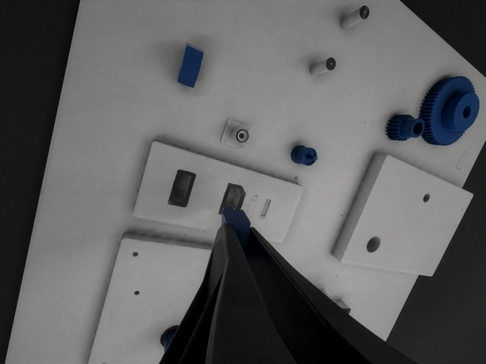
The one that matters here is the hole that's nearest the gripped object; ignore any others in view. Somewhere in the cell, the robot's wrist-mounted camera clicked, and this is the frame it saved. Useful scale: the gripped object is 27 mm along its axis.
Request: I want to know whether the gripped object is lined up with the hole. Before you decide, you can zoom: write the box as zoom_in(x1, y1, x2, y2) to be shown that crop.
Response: zoom_in(170, 150, 270, 250)
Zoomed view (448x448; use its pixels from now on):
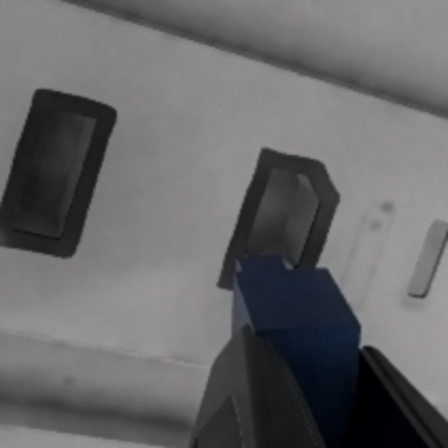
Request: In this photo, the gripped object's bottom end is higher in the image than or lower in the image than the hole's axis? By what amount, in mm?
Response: lower, 3.2 mm
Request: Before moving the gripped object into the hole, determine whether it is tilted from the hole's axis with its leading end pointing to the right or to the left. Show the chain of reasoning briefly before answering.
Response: Leading end at [262, 312]
10 mm back along its center line: [276, 345]
If it were straight, that would be at [283, 343]
The difference has a component of 6.9 px to the left
At about 7.59 px/mm, that's 6.9 / 7.59 = 0.9 mm
Its rear end leans asin(0.9 / 10) = 5° that way, so its leading end points to the right
Answer: right
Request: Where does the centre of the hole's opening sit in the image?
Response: [282, 228]
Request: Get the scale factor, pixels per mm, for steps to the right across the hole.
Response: 6.0
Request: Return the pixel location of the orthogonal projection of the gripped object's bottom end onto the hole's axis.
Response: [329, 281]
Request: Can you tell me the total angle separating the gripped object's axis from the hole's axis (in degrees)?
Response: 5°
